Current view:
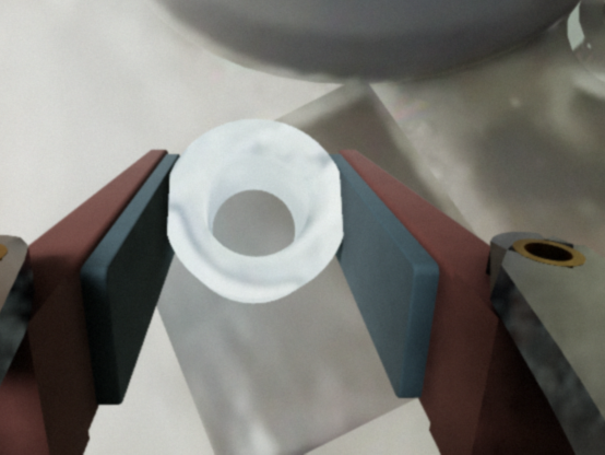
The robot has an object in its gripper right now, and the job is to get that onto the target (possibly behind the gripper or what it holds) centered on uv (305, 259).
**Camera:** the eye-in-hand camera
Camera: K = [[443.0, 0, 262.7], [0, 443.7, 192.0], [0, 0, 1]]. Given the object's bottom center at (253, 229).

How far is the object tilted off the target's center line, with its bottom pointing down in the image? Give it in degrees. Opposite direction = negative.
-1
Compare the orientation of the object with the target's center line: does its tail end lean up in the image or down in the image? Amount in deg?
down, 1 degree
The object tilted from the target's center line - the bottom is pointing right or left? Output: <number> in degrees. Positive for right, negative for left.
-11
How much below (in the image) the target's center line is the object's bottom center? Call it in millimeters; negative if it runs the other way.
-7.3
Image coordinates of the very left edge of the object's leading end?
(181, 229)
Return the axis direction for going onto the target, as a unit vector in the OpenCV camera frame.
[0.15, 0.30, 0.94]
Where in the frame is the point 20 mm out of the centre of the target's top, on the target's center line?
(300, 245)
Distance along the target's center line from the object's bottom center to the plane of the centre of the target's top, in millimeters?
Hard to tell when looking along the axis: about 0 to 11 mm. A look from the side would settle it.
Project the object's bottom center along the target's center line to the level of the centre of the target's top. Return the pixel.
(257, 234)
